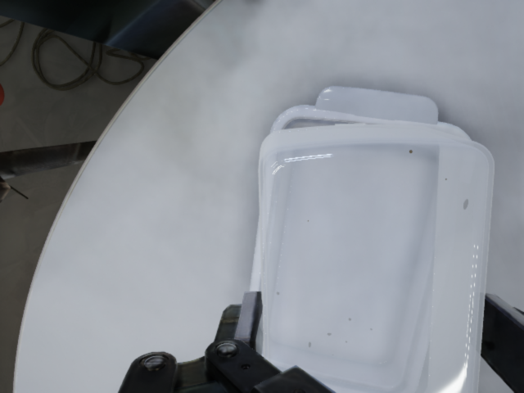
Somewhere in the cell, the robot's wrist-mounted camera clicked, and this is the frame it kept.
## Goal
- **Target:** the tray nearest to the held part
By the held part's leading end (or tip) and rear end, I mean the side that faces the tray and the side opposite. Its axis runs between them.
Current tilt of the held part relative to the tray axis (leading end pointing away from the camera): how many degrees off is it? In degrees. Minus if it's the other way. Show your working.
Leading end at (348, 272)
50 mm back along its center line: (366, 319)
If it were straight, that would be at (350, 323)
The difference has a component of 4.2 px towards the camera
At about 2.38 px/mm, that's 4.2 / 2.38 = 1.8 mm
Its rear end leans asin(1.8 / 50) = 2° that way, so its leading end points away from the camera
So: +2
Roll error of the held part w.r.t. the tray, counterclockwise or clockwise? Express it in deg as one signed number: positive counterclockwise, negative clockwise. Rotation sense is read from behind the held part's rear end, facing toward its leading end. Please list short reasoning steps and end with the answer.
Across its leading end, its midline runs from (263, 271) to (436, 272)
Matched to the tray, that would run from (263, 259) to (434, 285)
So it's rolled about 9° counterclockwise
So: +9
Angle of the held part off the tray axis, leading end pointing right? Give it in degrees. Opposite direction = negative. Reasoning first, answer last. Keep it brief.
Leading end at (348, 272)
50 mm back along its center line: (366, 319)
If it were straight, that would be at (350, 323)
The difference has a component of 15.6 px right
At about 2.68 px/mm, that's 15.6 / 2.68 = 5.8 mm
Its rear end leans asin(5.8 / 50) = 7° that way, so its leading end points left
So: -7
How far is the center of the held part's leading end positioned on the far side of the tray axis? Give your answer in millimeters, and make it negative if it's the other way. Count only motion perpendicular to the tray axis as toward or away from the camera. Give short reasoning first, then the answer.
Leading end at (348, 272), tray at (346, 265)
Gap along the axis ≈ 9.5 mm
Pushed straight on, it lands at (347, 265)
Its miss has a component of 0.3 px towards the camera
Scale that way ≈ 1.77 px/mm
Offset = 0.3 / 1.77 = 0.2 mm
So: -0.2
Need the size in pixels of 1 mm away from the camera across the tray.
1.8
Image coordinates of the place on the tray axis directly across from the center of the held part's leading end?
(346, 272)
